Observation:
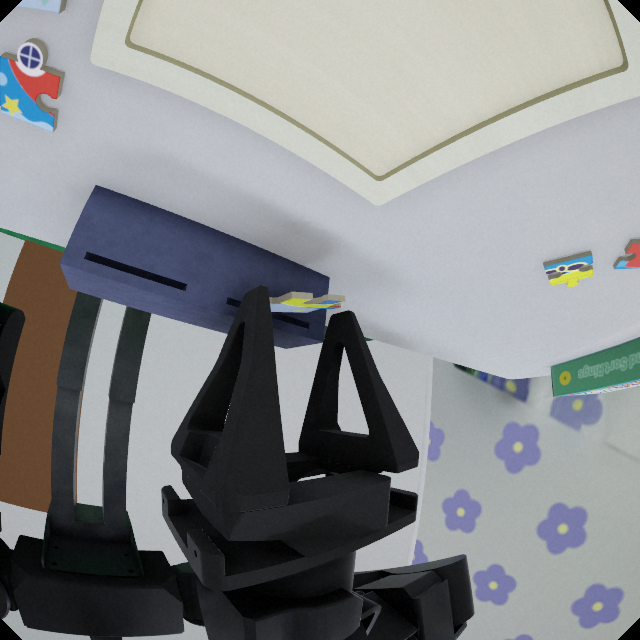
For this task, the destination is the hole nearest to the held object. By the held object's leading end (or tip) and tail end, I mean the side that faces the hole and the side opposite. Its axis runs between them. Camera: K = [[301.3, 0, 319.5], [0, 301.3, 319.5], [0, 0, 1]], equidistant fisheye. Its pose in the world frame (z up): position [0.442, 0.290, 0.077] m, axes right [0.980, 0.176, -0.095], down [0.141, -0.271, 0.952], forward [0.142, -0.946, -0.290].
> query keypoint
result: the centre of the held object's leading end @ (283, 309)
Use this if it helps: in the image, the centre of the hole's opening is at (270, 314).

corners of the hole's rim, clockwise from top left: (227, 297), (309, 323), (308, 329), (226, 303)
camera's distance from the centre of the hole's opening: 15.1 cm
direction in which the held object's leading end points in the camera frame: [-0.64, 0.16, 0.75]
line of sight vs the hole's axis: 32°
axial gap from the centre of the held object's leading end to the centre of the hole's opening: 6.5 mm
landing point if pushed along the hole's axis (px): (276, 312)
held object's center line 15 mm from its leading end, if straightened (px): (301, 302)
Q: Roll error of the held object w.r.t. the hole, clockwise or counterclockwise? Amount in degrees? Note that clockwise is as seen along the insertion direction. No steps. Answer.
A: 15° counterclockwise
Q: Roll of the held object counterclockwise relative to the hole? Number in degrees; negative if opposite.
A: 15
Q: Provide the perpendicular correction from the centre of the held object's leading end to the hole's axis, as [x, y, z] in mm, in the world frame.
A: [-2.8, 1.5, 2.0]
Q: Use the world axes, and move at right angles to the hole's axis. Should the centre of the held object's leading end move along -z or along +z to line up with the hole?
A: +z
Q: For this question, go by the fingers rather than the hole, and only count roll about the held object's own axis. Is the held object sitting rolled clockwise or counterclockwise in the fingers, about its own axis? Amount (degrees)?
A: 11° counterclockwise
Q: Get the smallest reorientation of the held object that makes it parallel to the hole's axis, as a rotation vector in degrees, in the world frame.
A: [0, 0, 1]
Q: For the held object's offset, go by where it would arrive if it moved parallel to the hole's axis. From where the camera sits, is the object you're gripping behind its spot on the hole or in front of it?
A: Behind
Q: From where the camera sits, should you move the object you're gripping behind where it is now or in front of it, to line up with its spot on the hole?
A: In front
